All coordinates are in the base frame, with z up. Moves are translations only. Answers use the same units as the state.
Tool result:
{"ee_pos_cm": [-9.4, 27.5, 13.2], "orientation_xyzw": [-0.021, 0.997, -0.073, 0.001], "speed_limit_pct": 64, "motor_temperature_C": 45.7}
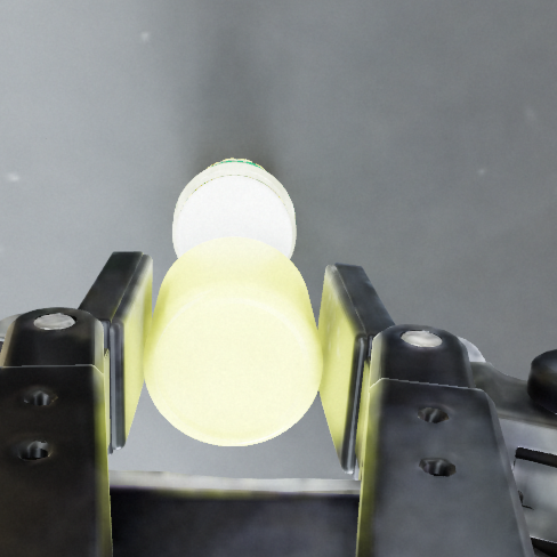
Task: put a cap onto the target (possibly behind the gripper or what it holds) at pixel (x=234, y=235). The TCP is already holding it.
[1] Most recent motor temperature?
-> 45.7 C
